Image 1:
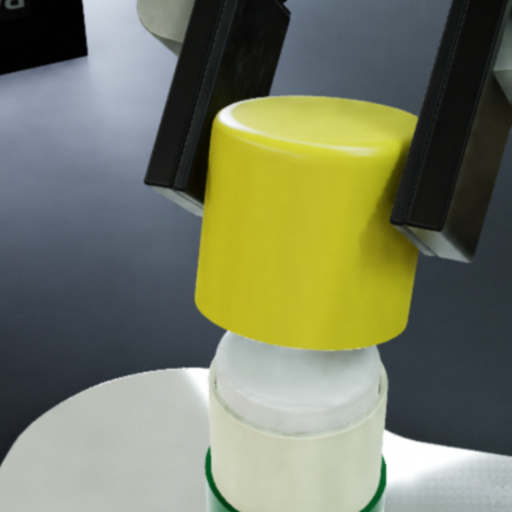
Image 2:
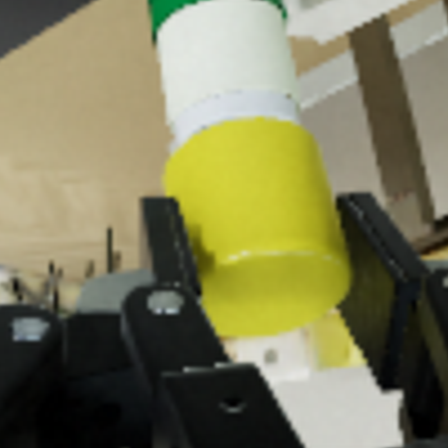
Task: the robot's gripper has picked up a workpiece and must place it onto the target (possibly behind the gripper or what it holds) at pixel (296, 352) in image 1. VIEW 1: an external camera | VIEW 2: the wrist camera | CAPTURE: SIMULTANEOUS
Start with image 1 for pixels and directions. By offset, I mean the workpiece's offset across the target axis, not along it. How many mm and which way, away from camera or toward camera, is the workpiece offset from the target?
2.4 mm away from the camera.

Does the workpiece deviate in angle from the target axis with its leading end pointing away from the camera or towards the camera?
Towards

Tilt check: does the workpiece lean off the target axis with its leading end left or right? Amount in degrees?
Left, 6 degrees

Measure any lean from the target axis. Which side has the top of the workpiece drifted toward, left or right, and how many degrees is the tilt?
Right, 6°

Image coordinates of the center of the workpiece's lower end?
(298,307)

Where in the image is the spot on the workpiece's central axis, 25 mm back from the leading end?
(319,148)

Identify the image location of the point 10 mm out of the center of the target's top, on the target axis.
(297,302)

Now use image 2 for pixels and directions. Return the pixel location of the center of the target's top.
(239,141)

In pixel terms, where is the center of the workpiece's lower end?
(242,170)

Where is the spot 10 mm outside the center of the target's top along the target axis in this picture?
(246,188)

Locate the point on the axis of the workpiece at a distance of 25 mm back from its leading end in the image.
(264,278)

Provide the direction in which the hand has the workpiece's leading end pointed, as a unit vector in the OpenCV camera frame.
[-0.04, -0.68, 0.73]

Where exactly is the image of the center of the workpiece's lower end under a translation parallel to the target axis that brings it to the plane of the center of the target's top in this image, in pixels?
(237,137)

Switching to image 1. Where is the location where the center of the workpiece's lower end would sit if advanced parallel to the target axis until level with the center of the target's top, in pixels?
(298,342)

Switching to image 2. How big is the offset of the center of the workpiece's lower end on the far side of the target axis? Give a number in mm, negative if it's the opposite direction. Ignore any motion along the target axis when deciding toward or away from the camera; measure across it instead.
-2.4

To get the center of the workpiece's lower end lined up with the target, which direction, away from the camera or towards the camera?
Away
